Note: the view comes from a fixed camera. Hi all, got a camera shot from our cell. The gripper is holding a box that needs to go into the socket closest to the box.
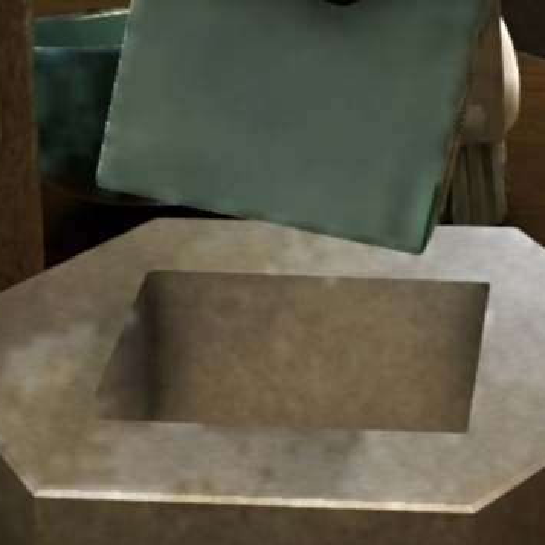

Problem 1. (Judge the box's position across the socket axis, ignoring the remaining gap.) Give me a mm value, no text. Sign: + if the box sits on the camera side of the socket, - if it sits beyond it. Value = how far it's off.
-16
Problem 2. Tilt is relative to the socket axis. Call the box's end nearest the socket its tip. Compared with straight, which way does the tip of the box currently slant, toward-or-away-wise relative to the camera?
Toward the camera
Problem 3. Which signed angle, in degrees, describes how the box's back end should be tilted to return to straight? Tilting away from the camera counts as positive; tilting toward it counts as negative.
-13.9°
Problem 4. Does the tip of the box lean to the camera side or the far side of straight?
It leans to the camera side, by 13.9°.
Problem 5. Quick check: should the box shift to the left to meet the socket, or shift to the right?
It should shift to the right.
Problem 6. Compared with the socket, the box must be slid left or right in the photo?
Right
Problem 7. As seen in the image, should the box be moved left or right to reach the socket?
Right
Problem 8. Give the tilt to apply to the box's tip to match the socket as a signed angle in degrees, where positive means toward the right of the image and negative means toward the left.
+13.2°
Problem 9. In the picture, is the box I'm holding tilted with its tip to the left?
Yes
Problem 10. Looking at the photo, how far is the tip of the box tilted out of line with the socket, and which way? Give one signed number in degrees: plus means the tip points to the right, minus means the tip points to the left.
-13.2°
